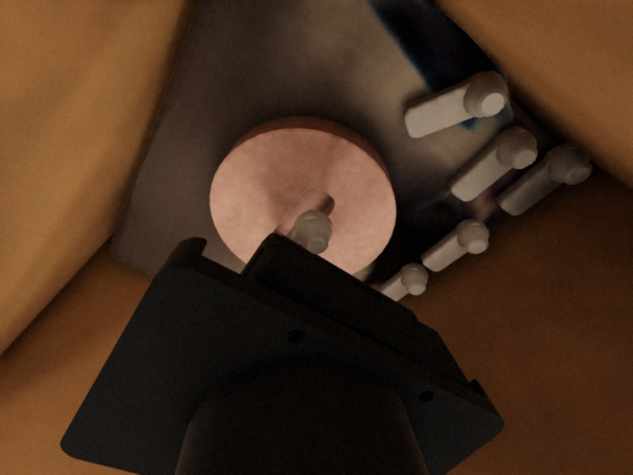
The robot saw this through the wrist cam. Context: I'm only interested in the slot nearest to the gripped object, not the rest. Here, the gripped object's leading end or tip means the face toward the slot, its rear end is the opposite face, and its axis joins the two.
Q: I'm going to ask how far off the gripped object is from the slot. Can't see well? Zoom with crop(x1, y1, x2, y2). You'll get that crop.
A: crop(240, 150, 380, 290)
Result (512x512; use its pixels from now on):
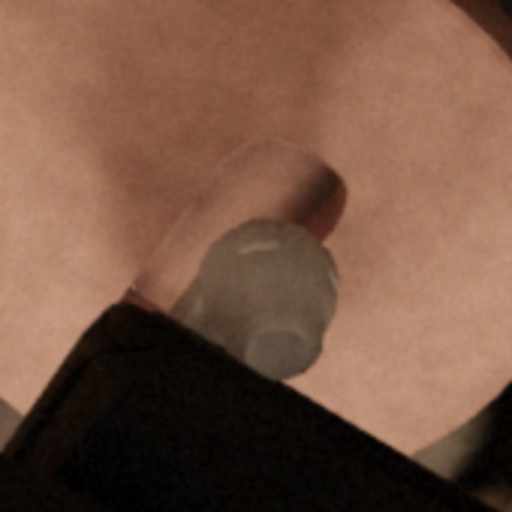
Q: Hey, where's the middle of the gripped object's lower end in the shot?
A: (212, 332)
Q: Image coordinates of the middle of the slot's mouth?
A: (226, 257)
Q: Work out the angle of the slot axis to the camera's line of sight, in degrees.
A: 36 degrees
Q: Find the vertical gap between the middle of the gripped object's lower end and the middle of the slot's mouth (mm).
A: 19.2 mm
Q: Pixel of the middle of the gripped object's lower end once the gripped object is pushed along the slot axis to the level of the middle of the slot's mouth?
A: (225, 257)
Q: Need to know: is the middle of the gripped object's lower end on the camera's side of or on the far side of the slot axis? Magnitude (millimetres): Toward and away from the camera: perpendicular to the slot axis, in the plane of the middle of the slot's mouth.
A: far side, 0.1 mm
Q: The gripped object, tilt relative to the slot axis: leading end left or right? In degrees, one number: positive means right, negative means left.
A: -10
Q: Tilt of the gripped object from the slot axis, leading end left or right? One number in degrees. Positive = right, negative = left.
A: -10
